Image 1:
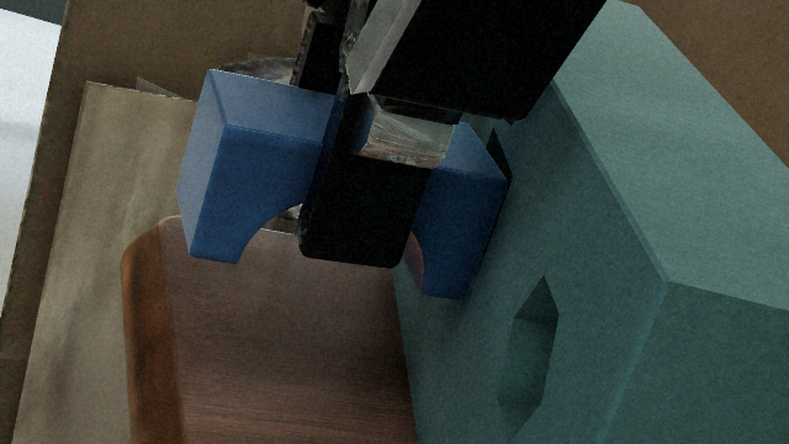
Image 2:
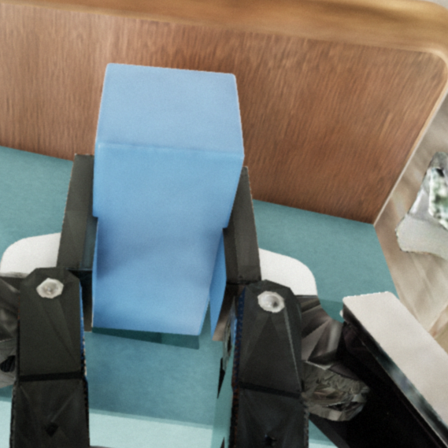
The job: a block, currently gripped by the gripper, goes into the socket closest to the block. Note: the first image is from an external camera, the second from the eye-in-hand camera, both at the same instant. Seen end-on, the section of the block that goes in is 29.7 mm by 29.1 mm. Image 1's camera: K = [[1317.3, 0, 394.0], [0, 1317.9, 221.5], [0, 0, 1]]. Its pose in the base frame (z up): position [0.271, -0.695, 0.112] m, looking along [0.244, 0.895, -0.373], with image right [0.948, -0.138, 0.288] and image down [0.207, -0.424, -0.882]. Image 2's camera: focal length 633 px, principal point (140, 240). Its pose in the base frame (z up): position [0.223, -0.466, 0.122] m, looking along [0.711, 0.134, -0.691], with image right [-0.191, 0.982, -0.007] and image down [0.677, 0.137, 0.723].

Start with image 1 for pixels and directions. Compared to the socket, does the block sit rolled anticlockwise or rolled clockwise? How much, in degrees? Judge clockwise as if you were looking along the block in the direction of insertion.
2 degrees clockwise
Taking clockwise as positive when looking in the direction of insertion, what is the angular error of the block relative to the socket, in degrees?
2°
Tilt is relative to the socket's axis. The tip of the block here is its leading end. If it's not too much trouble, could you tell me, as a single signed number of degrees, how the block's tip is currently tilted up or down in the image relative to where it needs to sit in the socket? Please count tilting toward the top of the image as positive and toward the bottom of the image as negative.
+4°
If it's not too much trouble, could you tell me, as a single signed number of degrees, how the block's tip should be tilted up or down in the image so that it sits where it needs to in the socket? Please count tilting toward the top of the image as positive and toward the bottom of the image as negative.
-4°
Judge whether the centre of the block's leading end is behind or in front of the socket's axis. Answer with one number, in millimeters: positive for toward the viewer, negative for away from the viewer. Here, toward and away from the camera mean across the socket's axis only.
0.4
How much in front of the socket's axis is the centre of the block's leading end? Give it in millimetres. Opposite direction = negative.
0.4
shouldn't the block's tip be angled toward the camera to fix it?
yes
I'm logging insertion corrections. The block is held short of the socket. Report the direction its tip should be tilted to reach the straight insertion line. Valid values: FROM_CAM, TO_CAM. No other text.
TO_CAM
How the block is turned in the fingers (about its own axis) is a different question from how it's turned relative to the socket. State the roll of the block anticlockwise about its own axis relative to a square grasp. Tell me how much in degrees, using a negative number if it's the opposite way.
-1
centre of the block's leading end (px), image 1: (467, 210)
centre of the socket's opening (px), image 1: (480, 213)
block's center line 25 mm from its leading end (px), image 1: (360, 191)
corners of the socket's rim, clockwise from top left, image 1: (493, 126), (513, 176), (467, 305), (451, 246)
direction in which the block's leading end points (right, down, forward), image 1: [0.92, 0.16, 0.35]
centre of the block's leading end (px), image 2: (146, 288)
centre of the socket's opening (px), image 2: (145, 295)
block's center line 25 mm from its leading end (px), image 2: (154, 224)
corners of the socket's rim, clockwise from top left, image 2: (95, 245), (193, 263), (199, 350), (88, 332)
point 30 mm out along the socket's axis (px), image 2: (177, 221)
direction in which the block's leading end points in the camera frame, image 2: [-0.07, 0.69, 0.72]
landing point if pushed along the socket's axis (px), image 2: (143, 295)
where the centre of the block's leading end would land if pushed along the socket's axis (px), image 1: (480, 214)
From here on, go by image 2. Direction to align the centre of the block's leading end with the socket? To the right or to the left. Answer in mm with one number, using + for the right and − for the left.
0.3
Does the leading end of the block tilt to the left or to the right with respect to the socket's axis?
right
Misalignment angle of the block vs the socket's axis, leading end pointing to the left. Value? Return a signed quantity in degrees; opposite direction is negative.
-10
